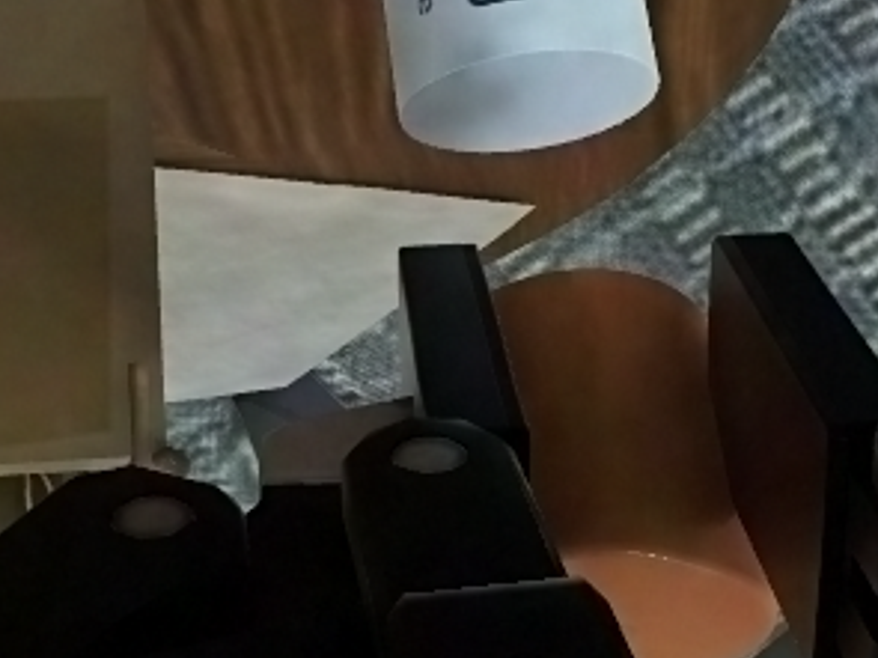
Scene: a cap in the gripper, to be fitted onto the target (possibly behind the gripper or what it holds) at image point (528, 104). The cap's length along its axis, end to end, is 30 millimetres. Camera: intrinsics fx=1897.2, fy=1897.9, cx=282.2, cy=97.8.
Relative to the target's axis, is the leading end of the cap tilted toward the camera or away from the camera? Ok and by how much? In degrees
away, 23°

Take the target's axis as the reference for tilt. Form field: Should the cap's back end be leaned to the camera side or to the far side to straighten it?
The back end should be leaned 23° to the far side.

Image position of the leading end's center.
(568, 357)

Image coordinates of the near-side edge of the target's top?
(520, 53)

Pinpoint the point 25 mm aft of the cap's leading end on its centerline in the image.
(607, 585)

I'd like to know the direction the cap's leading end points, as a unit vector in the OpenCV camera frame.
[-0.03, -0.71, 0.71]

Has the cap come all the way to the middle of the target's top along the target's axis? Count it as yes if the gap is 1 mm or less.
no

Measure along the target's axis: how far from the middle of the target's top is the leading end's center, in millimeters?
27 mm

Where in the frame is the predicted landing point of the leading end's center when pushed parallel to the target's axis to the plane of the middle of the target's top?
(528, 106)
